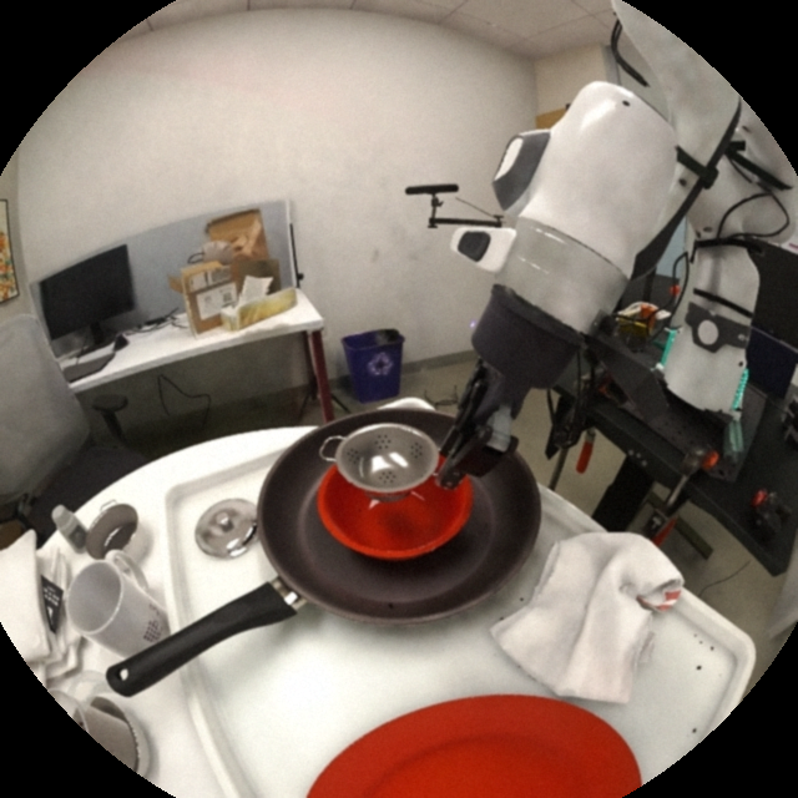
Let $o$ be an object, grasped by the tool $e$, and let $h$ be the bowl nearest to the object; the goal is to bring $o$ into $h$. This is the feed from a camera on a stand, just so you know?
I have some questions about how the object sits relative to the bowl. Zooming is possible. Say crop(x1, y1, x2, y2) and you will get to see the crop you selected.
crop(260, 390, 530, 660)
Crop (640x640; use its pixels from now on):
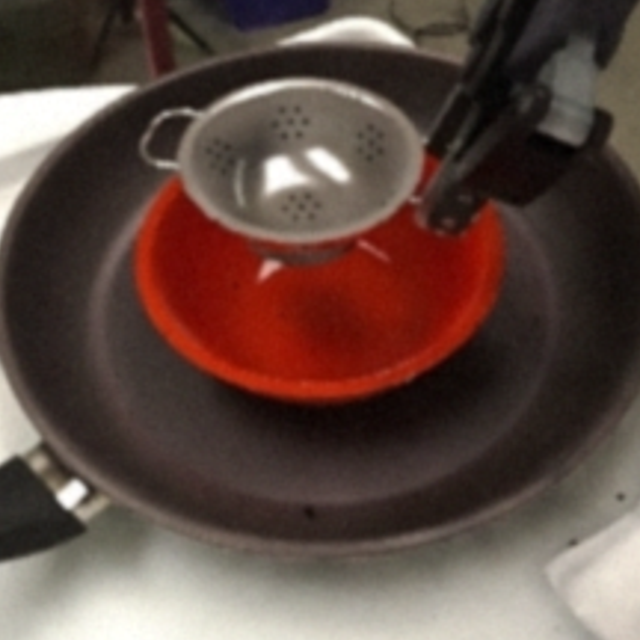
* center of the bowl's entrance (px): [319, 236]
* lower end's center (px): [301, 217]
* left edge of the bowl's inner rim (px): [145, 244]
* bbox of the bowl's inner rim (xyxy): [145, 127, 495, 385]
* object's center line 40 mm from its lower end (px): [299, 150]
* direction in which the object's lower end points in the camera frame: [0.00, 0.85, 0.52]
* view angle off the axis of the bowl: 43 degrees
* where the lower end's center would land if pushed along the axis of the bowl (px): [302, 223]
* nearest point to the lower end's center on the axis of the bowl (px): [318, 230]
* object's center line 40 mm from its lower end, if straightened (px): [296, 149]
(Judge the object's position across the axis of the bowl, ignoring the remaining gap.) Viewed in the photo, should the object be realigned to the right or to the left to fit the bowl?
Right
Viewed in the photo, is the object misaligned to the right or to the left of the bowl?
Left
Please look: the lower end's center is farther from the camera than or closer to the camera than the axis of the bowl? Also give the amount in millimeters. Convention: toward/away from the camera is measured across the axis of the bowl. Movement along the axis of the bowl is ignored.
farther, 9 mm
